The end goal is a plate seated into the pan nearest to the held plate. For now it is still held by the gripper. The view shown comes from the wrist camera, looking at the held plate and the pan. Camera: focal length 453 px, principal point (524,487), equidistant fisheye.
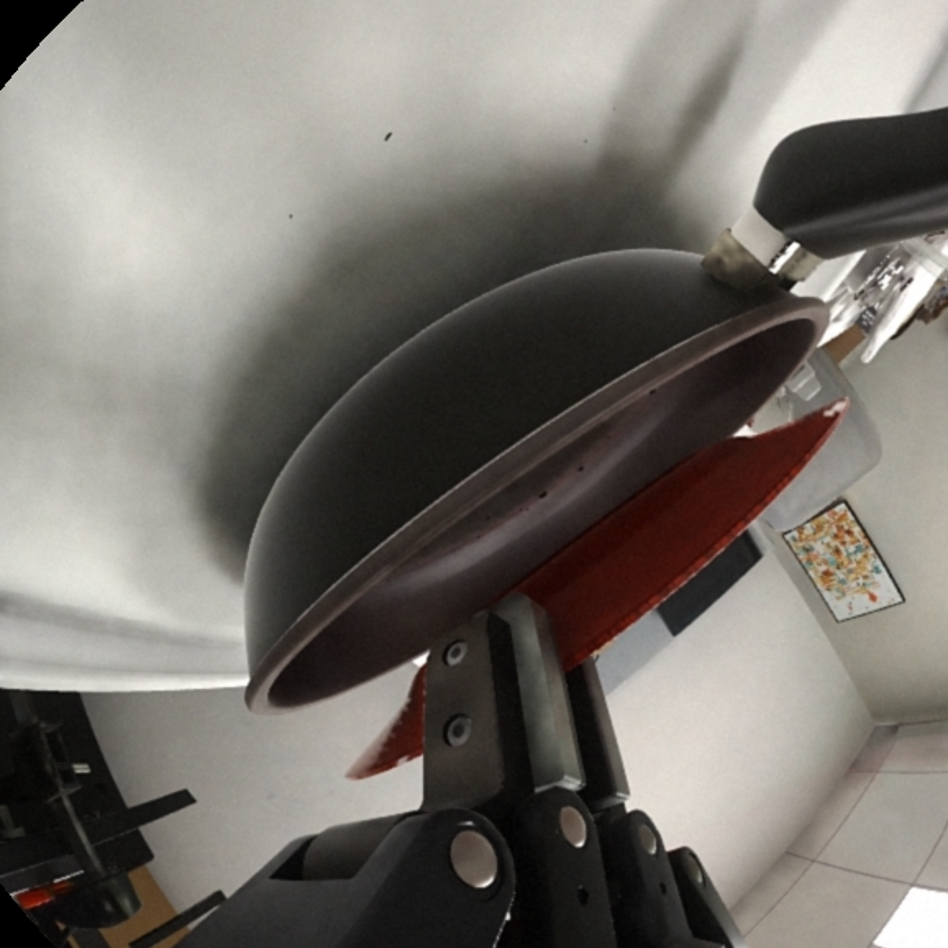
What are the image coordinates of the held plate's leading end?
(574,558)
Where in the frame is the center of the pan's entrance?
(565,547)
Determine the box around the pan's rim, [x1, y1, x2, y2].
[266, 318, 819, 710]
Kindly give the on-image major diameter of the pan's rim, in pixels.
671
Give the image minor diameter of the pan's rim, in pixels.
97
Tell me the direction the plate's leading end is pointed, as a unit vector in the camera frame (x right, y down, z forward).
[-0.58, -0.77, 0.25]
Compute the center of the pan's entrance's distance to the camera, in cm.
22.0 cm
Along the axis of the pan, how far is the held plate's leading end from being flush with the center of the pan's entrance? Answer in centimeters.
0.8 cm
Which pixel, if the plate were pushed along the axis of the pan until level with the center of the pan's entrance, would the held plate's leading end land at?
(564,544)
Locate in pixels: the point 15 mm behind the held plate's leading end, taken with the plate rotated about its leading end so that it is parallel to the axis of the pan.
(593,585)
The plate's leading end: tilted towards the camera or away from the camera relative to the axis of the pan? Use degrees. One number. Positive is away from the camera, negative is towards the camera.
1
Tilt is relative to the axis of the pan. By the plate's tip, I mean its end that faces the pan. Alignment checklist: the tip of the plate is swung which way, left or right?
left
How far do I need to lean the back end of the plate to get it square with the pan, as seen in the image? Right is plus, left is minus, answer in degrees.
-2°
